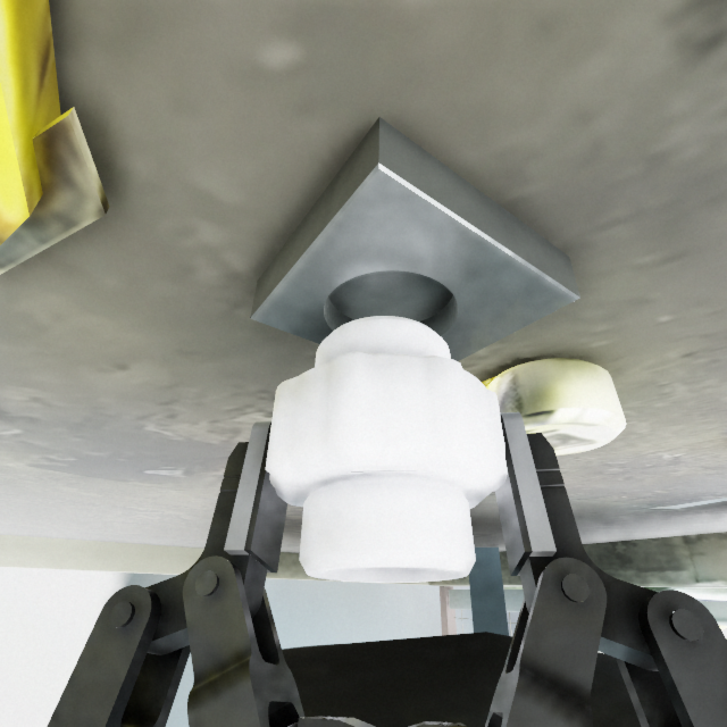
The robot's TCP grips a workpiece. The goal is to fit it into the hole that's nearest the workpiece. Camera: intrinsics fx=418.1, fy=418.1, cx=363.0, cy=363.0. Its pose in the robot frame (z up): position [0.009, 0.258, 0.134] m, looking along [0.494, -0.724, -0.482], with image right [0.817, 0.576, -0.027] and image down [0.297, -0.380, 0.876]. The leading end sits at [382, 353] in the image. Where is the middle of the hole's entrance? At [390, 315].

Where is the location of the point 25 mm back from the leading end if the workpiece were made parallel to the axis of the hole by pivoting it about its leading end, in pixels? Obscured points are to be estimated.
[382, 425]
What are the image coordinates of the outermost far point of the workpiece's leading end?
[382, 384]
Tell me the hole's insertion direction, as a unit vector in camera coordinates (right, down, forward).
[0.03, -0.88, 0.48]
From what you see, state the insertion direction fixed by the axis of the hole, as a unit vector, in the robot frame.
[0.00, 0.00, -1.00]
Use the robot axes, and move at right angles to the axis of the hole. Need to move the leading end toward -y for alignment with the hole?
No
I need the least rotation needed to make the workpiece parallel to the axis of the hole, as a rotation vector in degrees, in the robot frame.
[4, 1, 0]
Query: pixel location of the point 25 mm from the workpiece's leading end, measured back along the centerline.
[383, 423]
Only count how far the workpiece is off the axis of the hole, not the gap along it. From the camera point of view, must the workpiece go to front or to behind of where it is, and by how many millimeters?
To front, 2.1 mm
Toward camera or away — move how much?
2.1 mm toward the camera.
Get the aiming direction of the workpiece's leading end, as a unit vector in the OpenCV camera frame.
[0.01, -0.84, 0.54]
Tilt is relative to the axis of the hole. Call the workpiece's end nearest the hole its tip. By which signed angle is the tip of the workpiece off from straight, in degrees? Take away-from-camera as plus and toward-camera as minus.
+4°
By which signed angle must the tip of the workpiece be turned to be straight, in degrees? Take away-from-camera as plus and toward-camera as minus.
-4°
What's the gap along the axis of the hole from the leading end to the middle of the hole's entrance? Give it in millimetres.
13.6 mm
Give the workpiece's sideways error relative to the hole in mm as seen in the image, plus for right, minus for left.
-2.6 mm
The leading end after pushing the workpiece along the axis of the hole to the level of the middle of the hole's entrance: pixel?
[382, 319]
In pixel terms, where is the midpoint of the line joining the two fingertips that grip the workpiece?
[385, 435]
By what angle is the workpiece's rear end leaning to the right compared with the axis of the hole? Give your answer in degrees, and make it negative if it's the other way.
1
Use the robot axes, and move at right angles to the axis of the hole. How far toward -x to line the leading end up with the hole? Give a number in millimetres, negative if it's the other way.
-0.8
